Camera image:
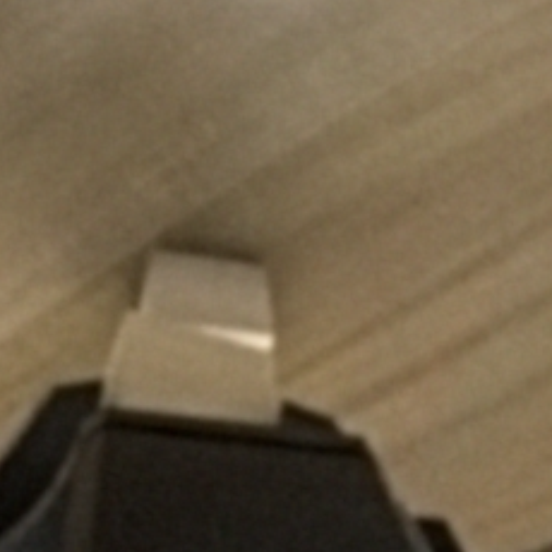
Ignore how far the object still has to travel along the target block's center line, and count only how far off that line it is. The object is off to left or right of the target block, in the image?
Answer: Left

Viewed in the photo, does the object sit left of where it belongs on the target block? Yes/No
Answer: Yes

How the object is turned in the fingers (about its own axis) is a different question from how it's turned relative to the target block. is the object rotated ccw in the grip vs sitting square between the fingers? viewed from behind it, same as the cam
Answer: no

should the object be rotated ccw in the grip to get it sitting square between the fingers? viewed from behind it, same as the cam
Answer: yes

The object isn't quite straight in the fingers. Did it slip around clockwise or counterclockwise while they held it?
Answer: It slipped around clockwise, 11 degrees.

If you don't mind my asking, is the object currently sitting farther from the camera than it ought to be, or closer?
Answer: closer

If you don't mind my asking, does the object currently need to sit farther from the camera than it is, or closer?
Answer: farther

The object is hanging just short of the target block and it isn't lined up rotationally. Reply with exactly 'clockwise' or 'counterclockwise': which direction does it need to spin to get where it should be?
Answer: counterclockwise

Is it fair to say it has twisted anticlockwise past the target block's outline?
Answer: No
